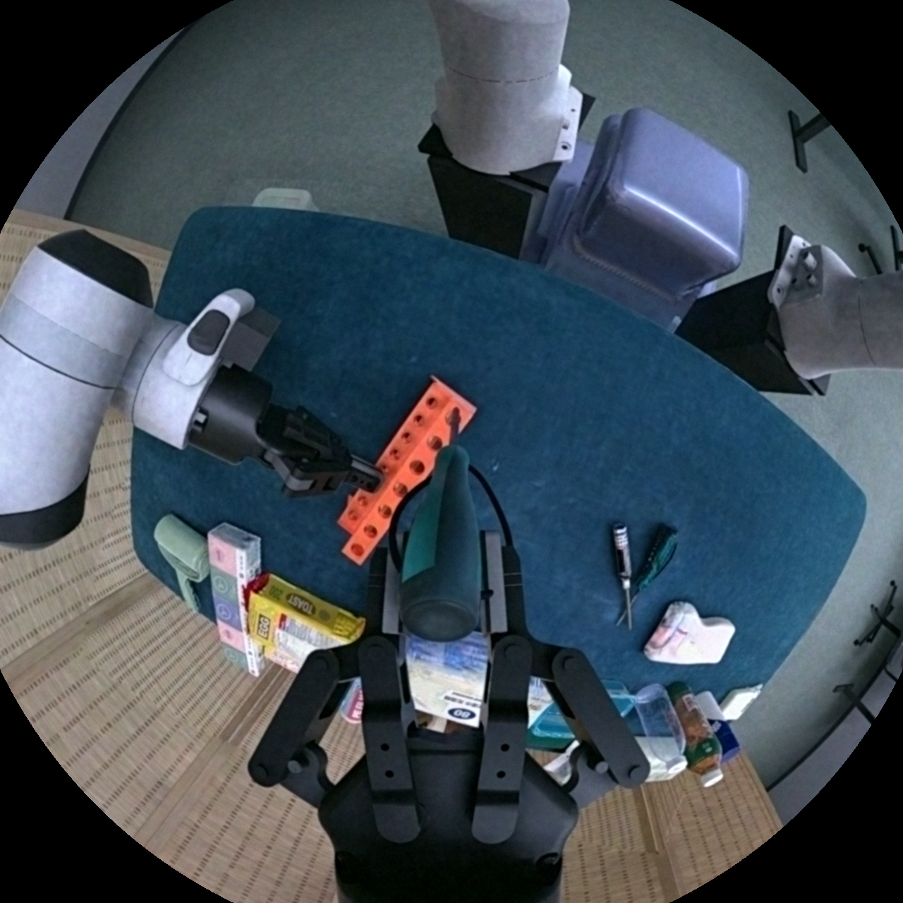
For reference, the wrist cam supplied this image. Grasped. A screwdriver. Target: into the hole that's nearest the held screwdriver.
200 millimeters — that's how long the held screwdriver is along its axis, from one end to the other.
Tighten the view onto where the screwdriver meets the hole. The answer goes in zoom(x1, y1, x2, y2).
zoom(410, 340, 510, 440)
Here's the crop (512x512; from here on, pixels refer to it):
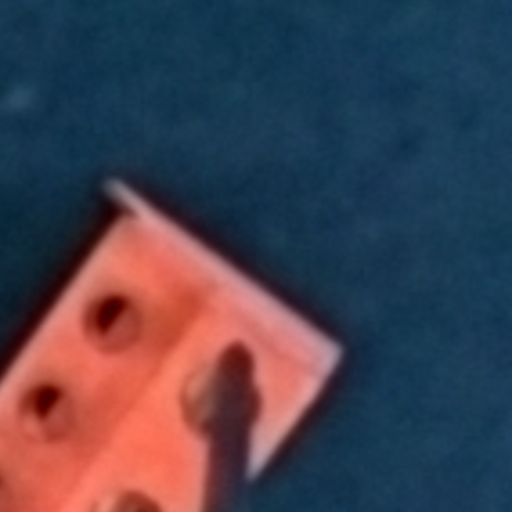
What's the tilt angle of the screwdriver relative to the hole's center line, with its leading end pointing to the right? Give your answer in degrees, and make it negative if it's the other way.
-4
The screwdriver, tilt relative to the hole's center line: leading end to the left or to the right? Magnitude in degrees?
4° left
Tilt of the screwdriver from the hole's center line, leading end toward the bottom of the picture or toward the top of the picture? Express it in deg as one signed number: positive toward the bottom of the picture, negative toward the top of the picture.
-14
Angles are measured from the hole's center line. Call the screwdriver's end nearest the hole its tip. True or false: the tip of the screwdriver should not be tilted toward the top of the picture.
True
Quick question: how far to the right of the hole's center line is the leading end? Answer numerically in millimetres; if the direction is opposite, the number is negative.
3
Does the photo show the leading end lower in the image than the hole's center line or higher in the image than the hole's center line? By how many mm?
9 mm higher
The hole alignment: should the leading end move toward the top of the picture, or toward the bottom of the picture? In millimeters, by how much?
9 mm down
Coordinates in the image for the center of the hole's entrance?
(220, 404)
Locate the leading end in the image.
(237, 345)
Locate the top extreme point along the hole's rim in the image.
(220, 363)
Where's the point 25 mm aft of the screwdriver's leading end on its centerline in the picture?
(233, 398)
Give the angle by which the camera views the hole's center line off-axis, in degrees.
8
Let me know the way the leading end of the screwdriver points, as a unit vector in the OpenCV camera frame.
[0.04, -0.41, 0.91]
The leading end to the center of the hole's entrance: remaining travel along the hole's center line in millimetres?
Hard to tell from nearly end-on: about 0 to 10 mm. A look from the side would settle it.
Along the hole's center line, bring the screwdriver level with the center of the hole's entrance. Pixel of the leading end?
(239, 344)
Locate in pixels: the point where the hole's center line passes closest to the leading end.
(218, 405)
